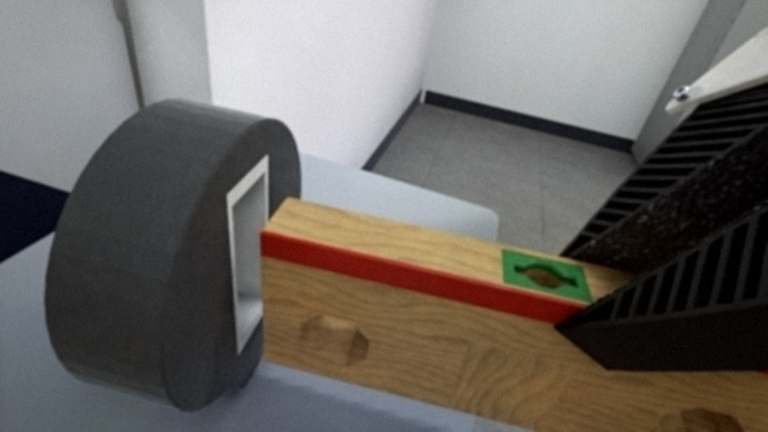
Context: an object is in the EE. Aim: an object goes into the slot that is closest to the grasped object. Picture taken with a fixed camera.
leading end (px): (275, 283)
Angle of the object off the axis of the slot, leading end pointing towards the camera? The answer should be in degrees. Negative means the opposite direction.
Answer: -1
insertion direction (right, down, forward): [-0.97, -0.23, 0.08]
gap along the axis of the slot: 0.010 m
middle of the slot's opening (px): (252, 261)
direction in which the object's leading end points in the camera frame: [-0.97, -0.21, 0.09]
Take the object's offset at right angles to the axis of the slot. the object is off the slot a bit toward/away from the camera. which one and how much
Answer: away, 6 mm
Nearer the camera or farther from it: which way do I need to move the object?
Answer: Nearer the camera.
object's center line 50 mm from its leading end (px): (392, 311)
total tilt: 1°
